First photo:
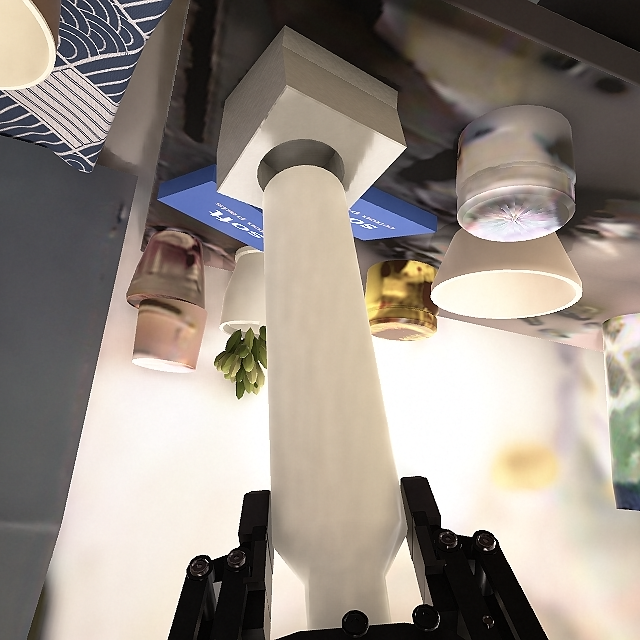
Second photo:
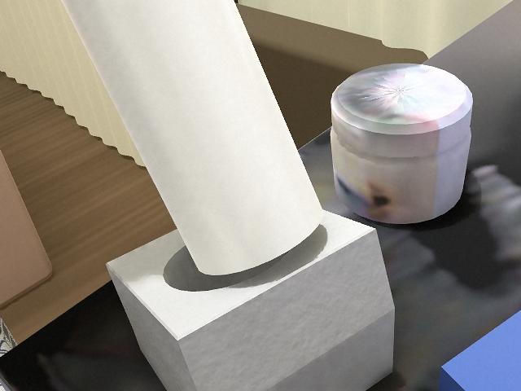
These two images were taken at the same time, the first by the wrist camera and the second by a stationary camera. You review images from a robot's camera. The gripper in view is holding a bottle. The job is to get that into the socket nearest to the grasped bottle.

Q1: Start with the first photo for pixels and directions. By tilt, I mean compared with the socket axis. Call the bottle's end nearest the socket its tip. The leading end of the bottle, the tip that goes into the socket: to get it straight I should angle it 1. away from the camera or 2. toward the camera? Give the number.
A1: 2

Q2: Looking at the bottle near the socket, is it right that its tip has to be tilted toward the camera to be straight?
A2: Yes

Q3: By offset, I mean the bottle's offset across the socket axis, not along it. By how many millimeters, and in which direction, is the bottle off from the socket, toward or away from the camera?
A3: 13 mm away from the camera

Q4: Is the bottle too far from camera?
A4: Yes

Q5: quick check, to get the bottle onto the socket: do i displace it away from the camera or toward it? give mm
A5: toward the camera, 13 mm
